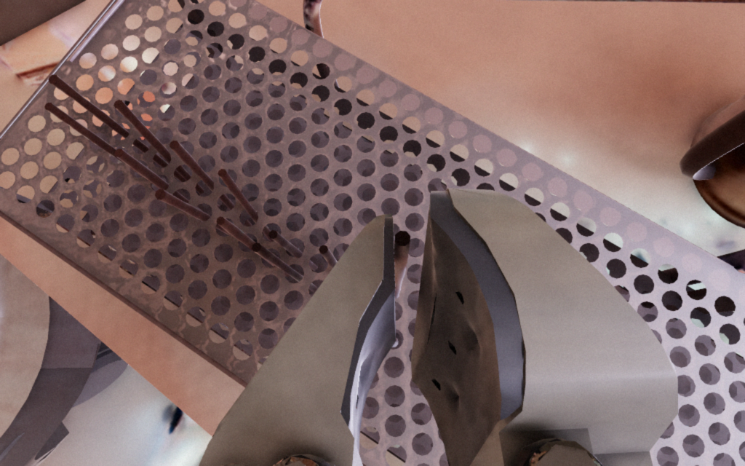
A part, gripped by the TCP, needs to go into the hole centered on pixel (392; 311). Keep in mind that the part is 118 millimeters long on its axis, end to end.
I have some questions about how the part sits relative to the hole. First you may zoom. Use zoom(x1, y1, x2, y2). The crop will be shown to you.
zoom(340, 250, 440, 350)
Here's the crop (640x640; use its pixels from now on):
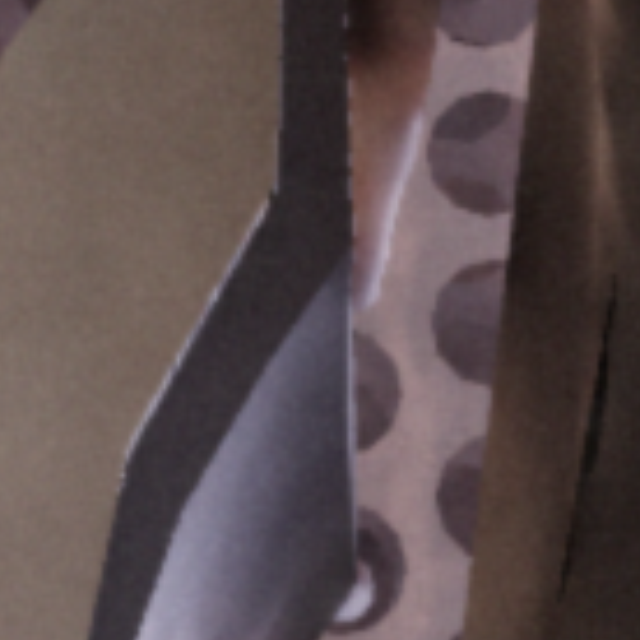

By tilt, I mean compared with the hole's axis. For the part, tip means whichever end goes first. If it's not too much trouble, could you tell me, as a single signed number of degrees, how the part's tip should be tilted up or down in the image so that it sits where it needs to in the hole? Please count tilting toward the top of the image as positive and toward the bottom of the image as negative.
-2°

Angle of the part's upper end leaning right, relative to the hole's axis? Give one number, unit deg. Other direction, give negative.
0

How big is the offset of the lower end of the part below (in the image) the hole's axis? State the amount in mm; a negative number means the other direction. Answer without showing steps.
-6

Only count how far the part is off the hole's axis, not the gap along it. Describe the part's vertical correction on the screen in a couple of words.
Move it down

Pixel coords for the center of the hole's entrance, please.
(337, 392)

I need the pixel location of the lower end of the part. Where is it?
(353, 286)

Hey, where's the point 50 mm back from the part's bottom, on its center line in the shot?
(365, 201)

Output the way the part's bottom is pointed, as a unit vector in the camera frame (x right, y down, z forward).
[0.03, 0.20, 0.98]

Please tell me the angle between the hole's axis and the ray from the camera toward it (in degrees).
4°

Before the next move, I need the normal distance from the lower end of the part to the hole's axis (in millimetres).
6 mm
